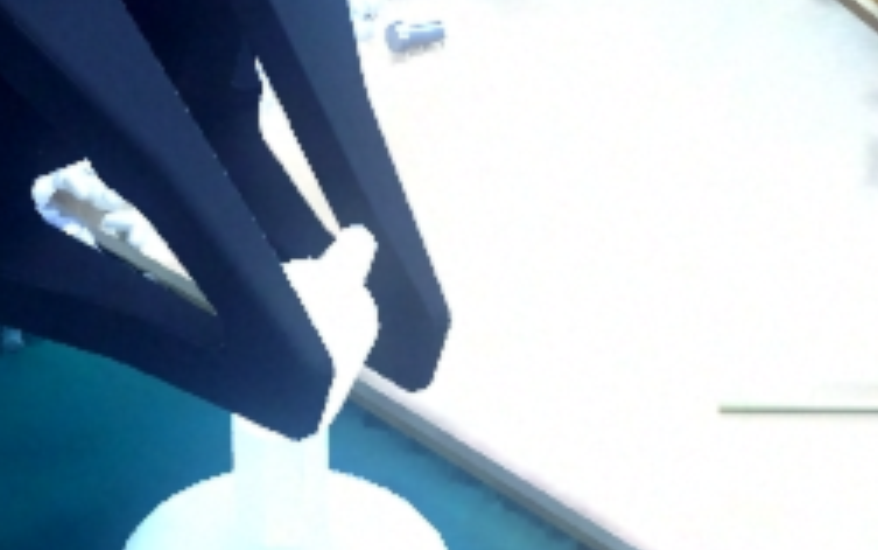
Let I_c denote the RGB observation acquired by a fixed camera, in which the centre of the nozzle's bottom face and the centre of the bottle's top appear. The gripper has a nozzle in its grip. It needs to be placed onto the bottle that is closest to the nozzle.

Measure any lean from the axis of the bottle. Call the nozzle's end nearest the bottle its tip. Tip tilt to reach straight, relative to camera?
25° toward the camera.
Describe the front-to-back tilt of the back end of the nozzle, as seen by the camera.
Leaning toward the camera
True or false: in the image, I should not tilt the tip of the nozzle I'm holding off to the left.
True
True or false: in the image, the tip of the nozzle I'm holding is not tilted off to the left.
False
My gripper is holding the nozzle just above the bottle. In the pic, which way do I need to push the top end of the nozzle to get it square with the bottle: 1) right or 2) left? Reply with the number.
2
